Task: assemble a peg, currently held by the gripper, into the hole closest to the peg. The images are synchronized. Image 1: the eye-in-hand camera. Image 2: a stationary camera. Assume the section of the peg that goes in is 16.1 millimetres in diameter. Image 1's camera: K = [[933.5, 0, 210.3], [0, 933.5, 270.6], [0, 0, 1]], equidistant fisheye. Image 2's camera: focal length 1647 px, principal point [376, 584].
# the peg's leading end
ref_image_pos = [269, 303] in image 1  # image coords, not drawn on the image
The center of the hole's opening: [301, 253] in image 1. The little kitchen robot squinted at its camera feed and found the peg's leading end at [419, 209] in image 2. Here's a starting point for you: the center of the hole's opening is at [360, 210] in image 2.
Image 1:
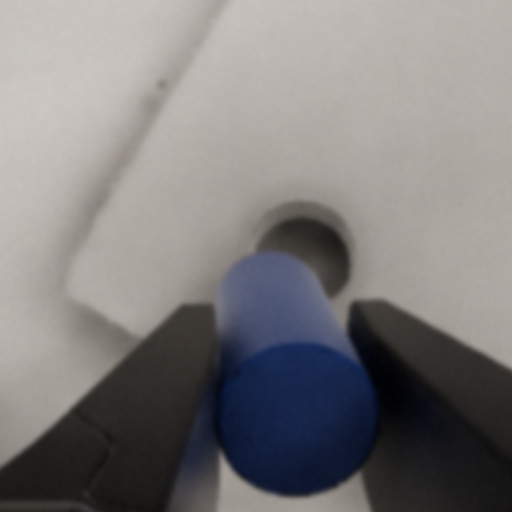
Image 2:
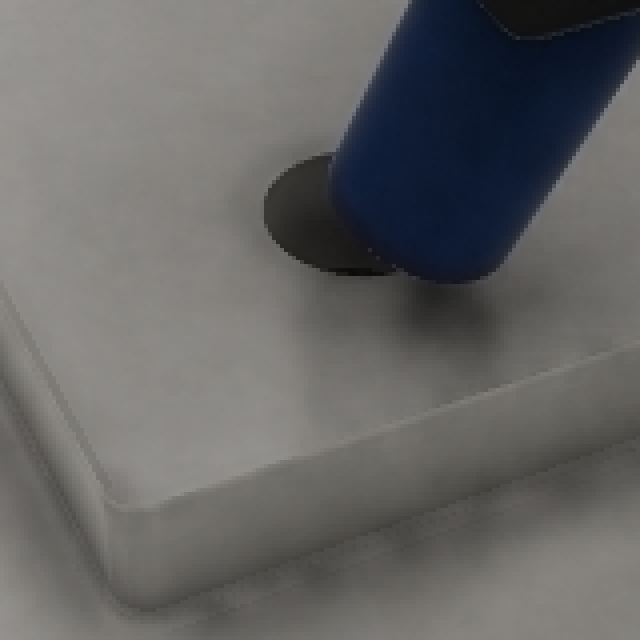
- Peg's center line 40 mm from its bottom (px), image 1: [292, 392]
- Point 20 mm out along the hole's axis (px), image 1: [301, 230]
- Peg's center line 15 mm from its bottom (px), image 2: [499, 71]
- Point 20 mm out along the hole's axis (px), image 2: [370, 4]
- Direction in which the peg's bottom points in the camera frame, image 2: [-0.37, 0.49, 0.79]
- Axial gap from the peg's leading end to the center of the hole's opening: 7.3 mm
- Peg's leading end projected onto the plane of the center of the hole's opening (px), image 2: [413, 279]
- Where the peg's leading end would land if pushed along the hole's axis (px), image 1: [271, 308]
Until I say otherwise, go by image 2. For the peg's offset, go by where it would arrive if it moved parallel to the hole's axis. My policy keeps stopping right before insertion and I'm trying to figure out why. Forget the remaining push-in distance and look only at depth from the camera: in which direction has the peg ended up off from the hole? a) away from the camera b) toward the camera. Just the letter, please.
b
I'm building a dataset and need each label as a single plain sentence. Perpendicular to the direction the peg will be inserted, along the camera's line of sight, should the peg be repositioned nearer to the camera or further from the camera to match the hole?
It should be repositioned further from the camera.
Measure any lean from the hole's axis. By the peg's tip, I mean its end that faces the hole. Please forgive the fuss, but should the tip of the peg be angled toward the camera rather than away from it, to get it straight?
Yes
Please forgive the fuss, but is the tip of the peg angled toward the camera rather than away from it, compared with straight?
No
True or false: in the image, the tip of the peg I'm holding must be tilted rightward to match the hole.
True
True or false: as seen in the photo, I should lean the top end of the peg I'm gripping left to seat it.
True
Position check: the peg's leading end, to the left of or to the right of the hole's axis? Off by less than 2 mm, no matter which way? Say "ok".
Right
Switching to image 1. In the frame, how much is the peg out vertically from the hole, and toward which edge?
8.5 mm, toward the bottom edge
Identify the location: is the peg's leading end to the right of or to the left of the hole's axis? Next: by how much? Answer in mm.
Left, 4.8 mm
